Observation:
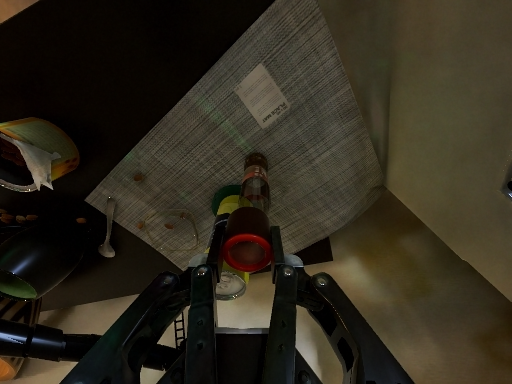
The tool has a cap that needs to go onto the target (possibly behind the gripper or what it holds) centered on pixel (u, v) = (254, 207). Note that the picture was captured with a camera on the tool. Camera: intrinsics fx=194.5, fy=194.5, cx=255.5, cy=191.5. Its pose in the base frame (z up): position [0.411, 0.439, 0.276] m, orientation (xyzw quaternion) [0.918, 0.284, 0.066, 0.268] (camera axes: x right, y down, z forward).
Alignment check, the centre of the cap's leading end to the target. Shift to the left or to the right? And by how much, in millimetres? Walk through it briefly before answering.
Leading end at (248, 224), target at (254, 207)
Gap along the axis ≈ 21.7 mm
Pushed straight on, it lands at (249, 209)
Its miss has a component of 4.0 px to the left
Scale that way ≈ 1.01 px/mm
Offset = 4.0 / 1.01 = 4.0 mm
So: right, 4.0 mm
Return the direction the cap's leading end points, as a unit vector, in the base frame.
[0.02, -0.06, -1.00]
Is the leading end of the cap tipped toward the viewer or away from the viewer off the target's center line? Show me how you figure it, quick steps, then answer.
If it were straight, the cap would be seen about 42° from end-on
It's seen about 38° from end-on
Its rear end leans 42 - 38 = 4° toward the viewer, so its leading end points away from the viewer
So: away
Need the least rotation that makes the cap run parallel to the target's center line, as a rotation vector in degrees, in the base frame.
[3, 1, 0]
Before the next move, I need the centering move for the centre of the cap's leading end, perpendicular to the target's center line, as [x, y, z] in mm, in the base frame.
[1.7, 5.1, 0.0]
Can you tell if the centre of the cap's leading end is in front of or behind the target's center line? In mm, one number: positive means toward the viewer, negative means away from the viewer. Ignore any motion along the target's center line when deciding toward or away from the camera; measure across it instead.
-3.6
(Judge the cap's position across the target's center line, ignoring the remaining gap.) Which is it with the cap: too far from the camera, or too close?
Too far from the camera, 3.6 mm.
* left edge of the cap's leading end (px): (226, 222)
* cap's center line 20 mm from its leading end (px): (247, 239)
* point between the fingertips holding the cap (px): (247, 233)
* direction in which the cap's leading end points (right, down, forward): [0.01, -0.48, 0.88]
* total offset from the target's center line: 5.3 mm
